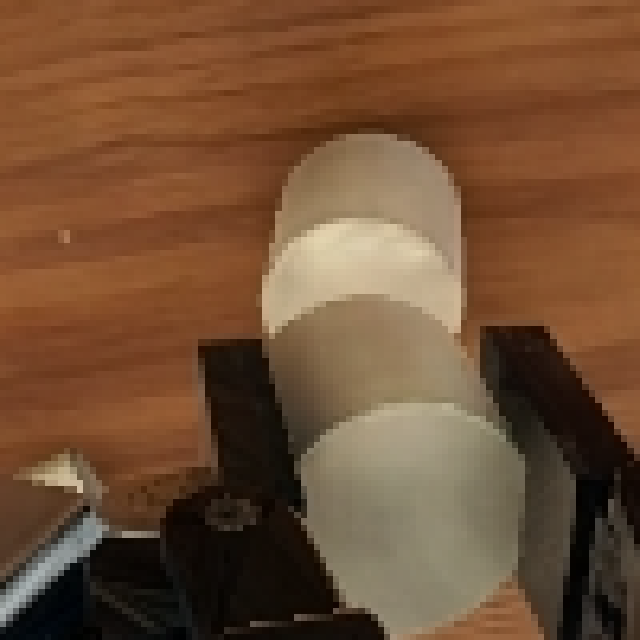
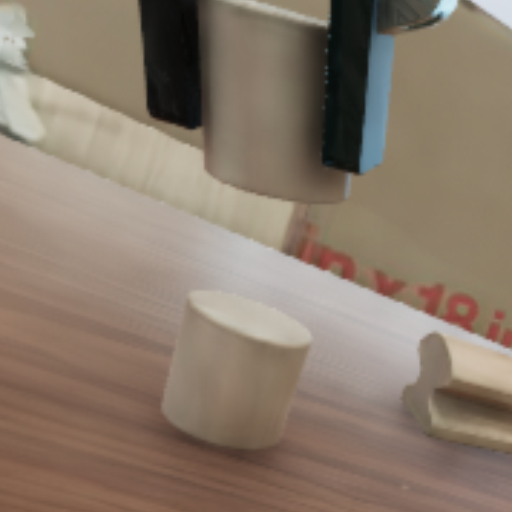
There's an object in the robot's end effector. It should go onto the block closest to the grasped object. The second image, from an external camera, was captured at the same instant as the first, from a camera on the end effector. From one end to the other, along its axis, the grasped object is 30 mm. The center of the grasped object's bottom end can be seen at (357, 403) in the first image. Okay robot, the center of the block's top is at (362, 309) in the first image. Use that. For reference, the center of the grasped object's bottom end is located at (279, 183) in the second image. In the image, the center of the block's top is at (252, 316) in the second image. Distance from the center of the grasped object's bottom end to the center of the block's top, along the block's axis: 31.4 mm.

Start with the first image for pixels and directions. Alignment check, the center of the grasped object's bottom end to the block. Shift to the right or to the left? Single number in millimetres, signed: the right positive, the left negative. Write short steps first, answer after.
Leading end at (357, 403), block at (362, 309)
Gap along the axis ≈ 31.4 mm
Pushed straight on, it lands at (364, 276)
Its miss has a component of 0.6 px to the right
Scale that way ≈ 7.12 px/mm
Offset = 0.6 / 7.12 = 0.1 mm
Answer: -0.1

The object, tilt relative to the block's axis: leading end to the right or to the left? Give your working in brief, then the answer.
Leading end at (357, 403)
30 mm back along its center line: (404, 526)
If it were straight, that would be at (346, 562)
The difference has a component of 54.7 px to the right
At about 9.59 px/mm, that's 54.7 / 9.59 = 5.7 mm
Its rear end leans asin(5.7 / 30) = 11° that way, so its leading end points to the left
Answer: Left

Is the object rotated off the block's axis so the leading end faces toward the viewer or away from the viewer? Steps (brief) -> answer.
Leading end at (357, 403)
30 mm back along its center line: (404, 526)
If it were straight, that would be at (346, 562)
The difference has a component of 34.5 px toward the viewer
At about 7.37 px/mm, that's 34.5 / 7.37 = 4.7 mm
Its rear end leans asin(4.7 / 30) = 9° that way, so its leading end points away from the viewer
Answer: Away

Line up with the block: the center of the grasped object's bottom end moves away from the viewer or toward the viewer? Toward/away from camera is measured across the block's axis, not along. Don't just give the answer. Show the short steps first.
The first image: leading end at (357, 403), block at (362, 309)
The second image: leading end at (279, 183), block at (252, 316)
Let g be the gap along the axis, d the offset away from the first image's camera, and s the offset to the right in the first image
s ≈ 0.1 mm
In the first image it looks 11.4 mm out along the axis: 0.51 g + 0.86 d = 11.4
In the second image it looks 28.5 mm out along the axis: 0.96 g + 0.28 d + 0.09 s = 28.5
Solving: g = 31.2 mm, d = -5.3 mm
Answer: Away
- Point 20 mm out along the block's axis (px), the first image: (357, 387)
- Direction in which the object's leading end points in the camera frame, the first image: [-0.09, -0.34, 0.93]
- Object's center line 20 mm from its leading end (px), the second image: (280, 73)
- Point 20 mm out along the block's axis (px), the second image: (274, 235)
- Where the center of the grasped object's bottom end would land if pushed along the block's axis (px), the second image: (243, 320)
